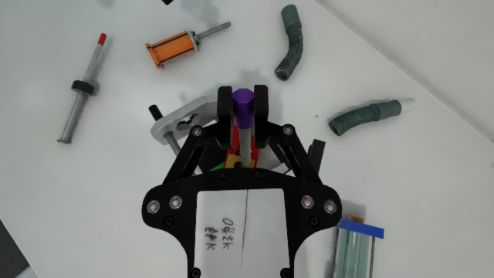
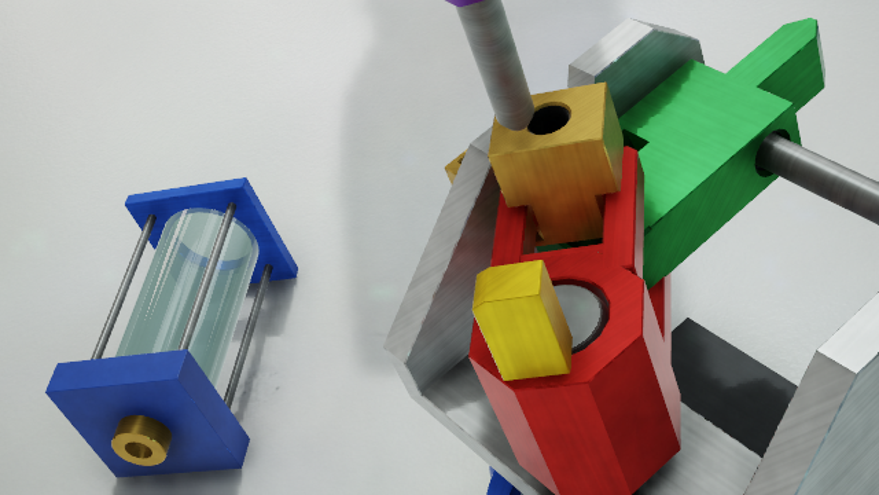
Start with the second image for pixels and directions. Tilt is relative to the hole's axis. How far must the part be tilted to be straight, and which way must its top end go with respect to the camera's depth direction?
22 degrees, top end away from the camera

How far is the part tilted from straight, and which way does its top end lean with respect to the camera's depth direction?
22 degrees, top end toward the camera

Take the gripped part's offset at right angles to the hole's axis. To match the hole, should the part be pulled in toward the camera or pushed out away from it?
Pushed out

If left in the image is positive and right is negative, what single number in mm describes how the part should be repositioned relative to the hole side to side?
-5.8 mm

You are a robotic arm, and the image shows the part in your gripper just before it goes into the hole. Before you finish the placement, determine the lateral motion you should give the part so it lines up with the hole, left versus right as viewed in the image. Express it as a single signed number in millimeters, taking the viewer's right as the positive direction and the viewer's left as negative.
+5.8 mm

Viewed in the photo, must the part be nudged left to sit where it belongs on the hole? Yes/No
No
